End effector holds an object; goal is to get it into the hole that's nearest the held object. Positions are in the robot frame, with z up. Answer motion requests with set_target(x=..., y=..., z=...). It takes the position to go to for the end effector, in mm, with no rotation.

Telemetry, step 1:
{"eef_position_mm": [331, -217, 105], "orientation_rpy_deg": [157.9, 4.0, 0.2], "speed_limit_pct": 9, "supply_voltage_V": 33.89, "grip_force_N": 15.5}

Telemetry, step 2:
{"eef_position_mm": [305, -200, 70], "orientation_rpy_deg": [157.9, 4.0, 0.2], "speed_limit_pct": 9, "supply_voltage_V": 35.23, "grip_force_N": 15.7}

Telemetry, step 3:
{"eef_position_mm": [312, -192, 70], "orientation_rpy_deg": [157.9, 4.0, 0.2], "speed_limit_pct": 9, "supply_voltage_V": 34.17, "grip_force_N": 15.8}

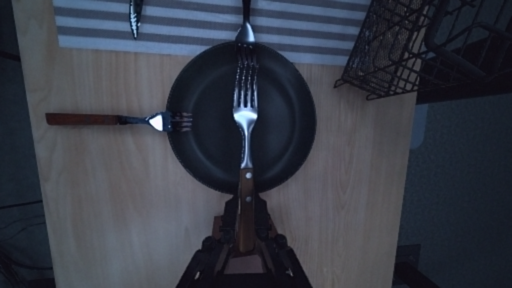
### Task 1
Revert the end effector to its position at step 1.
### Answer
set_target(x=331, y=-217, z=105)
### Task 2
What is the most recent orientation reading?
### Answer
[157.9, 4.0, 0.2]
